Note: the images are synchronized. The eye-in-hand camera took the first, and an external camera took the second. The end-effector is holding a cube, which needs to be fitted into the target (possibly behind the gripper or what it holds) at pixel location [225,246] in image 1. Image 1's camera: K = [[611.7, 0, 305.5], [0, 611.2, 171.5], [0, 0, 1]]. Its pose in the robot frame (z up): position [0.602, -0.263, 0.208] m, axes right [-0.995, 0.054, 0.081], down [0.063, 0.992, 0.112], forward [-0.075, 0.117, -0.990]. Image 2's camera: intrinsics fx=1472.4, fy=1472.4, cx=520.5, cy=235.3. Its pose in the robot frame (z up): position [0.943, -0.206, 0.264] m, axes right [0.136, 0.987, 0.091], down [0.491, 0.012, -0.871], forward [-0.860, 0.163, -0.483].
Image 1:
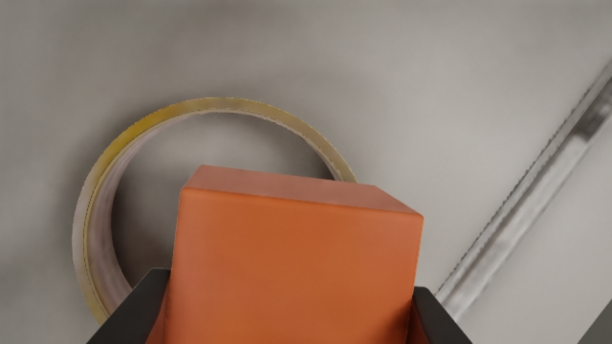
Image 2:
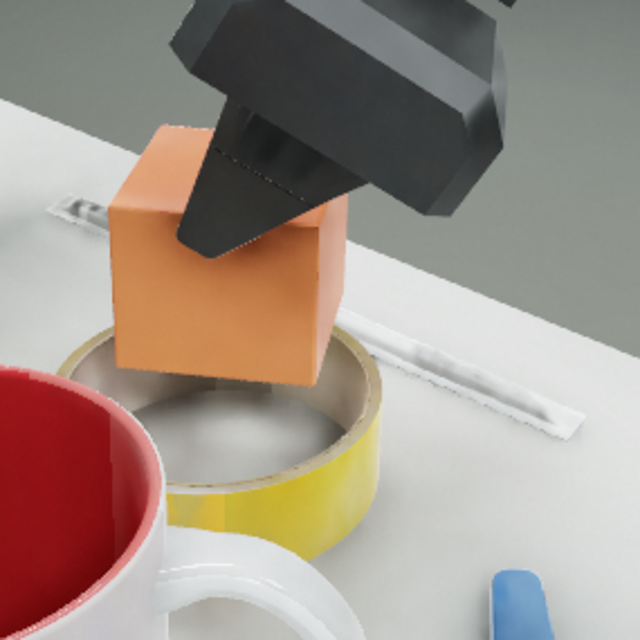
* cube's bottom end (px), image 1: [277, 265]
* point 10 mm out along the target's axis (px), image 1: [224, 254]
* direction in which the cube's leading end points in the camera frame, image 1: [-0.10, -0.11, 0.99]
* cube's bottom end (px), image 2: [236, 328]
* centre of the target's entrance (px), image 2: [217, 389]
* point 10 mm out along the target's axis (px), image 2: [217, 358]
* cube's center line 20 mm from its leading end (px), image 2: [235, 264]
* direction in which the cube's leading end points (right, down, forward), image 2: [-0.09, 0.88, 0.47]
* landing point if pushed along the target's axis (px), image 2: [236, 358]
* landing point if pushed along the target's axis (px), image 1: [276, 257]
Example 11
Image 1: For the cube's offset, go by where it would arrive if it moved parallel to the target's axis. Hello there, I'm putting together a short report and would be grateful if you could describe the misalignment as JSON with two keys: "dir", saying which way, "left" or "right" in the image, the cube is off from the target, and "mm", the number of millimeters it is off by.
{"dir": "right", "mm": 15.0}
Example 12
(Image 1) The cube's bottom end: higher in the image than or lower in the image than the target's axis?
lower
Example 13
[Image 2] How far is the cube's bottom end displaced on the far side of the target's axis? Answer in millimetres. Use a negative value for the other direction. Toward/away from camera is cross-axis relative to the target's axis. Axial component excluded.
14.6
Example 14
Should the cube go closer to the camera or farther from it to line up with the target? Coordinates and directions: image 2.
Closer
